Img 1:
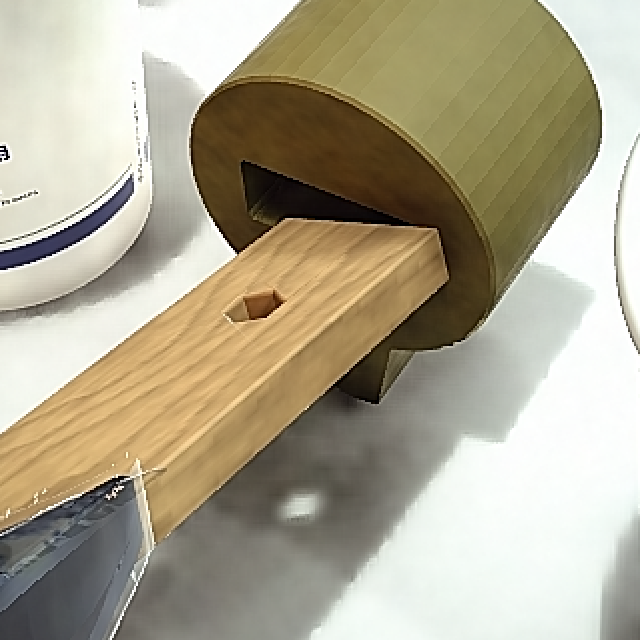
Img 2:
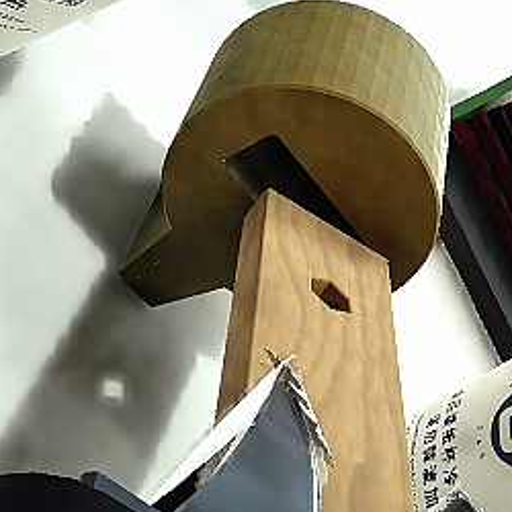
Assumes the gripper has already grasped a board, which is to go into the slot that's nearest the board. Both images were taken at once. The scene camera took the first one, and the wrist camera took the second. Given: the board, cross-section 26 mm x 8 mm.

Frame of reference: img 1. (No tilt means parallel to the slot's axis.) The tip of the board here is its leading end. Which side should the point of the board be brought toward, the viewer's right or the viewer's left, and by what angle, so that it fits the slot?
The viewer's left, 9°
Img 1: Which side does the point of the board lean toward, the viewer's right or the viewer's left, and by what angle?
The viewer's right, 9°
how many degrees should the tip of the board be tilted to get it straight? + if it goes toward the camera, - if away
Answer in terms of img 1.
+10°
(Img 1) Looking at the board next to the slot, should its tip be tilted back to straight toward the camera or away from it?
Its tip should be tilted back toward the camera.
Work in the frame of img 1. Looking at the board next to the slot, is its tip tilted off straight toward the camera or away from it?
Its tip is tilted off away from the camera.
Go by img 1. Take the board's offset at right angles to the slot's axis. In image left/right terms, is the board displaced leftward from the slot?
No
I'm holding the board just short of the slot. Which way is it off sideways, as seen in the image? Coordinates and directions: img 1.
Right.
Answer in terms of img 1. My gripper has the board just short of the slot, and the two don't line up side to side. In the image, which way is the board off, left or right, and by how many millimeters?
Right, 5.7 mm
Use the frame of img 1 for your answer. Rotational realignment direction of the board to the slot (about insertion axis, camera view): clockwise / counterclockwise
clockwise
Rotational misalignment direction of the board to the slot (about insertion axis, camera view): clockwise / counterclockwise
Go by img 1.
counterclockwise
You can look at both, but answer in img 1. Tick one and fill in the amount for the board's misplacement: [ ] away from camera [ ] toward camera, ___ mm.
Toward camera, 2.7 mm
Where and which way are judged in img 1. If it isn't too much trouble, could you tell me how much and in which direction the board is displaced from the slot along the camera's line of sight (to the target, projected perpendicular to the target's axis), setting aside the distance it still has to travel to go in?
2.7 mm toward the camera
